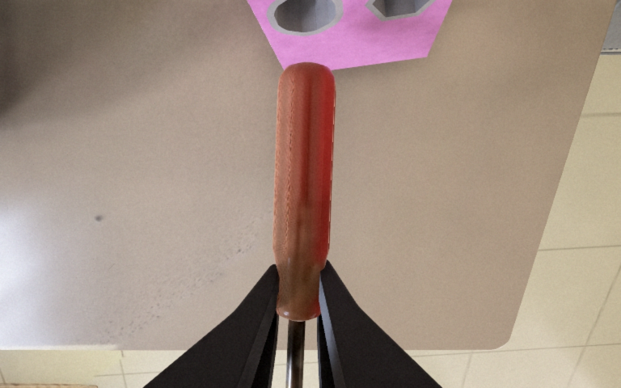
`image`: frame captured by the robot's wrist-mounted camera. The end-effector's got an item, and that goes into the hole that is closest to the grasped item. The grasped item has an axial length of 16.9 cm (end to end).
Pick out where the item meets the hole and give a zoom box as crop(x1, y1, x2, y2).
crop(30, 0, 390, 360)
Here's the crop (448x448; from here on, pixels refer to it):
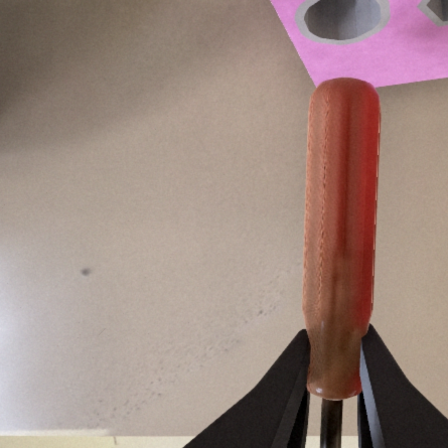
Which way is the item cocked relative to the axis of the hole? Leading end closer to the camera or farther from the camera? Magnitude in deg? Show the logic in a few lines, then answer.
If it were straight, the item would be seen about 65° from end-on
It's seen about 71° from end-on
Its tail end leans 71 - 65 = 6° farther from the camera, so its leading end points closer to the camera
Final answer: Closer, 6 degrees
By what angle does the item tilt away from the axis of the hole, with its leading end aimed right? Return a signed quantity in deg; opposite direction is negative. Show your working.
Leading end at [346, 80]
50 mm back along its center line: [339, 282]
If it were straight, that would be at [362, 283]
The difference has a component of 23.9 px left
At about 4.07 px/mm, that's 23.9 / 4.07 = 5.9 mm
Its tail end leans asin(5.9 / 50) = 7° that way, so its leading end points right
Final answer: 7
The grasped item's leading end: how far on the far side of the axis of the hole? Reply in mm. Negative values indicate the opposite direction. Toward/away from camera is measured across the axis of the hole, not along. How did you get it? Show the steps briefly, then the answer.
Leading end at [346, 80], hole at [342, 18]
Gap along the axis ≈ 16.0 mm
Pushed straight in, it lands at [341, 18]
Its miss has a component of 0.5 px closer to the camera
Scale that way ≈ 2.44 px/mm
Offset = 0.5 / 2.44 = 0.2 mm
Final answer: -0.2
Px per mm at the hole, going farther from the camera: 2.4
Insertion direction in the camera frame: [-0.08, -1.00, 0.06]
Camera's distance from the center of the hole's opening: 11.5 cm
